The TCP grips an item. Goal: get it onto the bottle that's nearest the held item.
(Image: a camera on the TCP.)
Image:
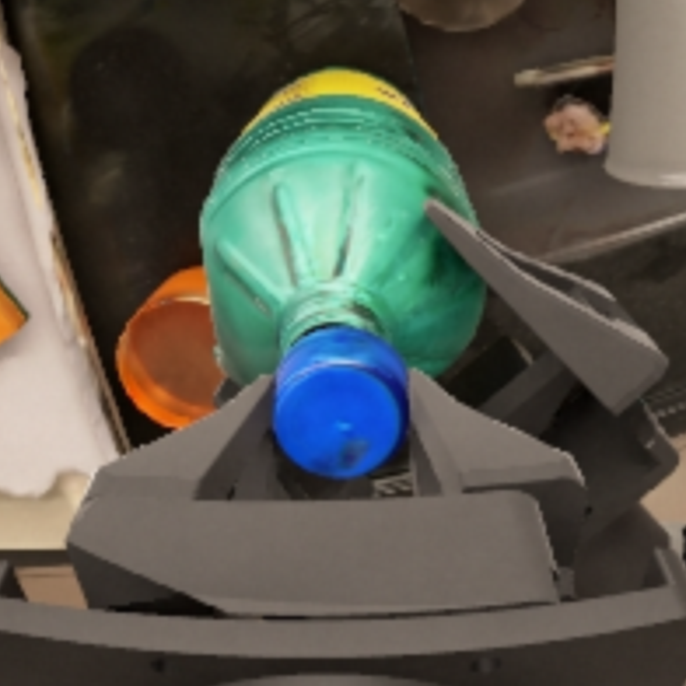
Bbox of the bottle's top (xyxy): [282, 319, 387, 412]
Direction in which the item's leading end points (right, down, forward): [0.06, -0.11, 0.99]
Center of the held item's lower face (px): [342, 387]
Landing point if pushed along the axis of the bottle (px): [342, 382]
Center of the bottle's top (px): [335, 367]
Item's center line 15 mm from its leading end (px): [341, 413]
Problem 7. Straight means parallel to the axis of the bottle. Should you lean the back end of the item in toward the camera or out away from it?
away
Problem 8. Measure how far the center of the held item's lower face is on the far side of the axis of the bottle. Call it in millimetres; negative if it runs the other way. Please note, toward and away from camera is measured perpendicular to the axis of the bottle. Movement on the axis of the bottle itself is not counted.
+4.3
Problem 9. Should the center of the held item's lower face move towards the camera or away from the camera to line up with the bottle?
Towards
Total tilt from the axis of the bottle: 5°
